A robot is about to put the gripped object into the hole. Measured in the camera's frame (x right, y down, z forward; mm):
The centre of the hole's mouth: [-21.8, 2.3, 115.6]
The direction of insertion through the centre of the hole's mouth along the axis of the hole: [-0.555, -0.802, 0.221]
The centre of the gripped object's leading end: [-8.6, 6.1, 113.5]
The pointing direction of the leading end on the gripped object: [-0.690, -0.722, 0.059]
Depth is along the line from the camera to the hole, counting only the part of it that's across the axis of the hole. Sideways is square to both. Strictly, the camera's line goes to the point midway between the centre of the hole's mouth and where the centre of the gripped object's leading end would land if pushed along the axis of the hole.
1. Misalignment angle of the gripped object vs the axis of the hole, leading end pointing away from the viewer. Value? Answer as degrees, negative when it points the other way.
-8
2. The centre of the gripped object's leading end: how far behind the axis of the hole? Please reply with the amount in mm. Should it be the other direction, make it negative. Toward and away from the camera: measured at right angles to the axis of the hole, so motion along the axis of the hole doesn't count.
-0.9
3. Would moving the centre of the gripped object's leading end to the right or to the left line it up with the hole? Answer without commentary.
Left
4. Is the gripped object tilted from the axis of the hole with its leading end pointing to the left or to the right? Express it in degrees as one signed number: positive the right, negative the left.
-10
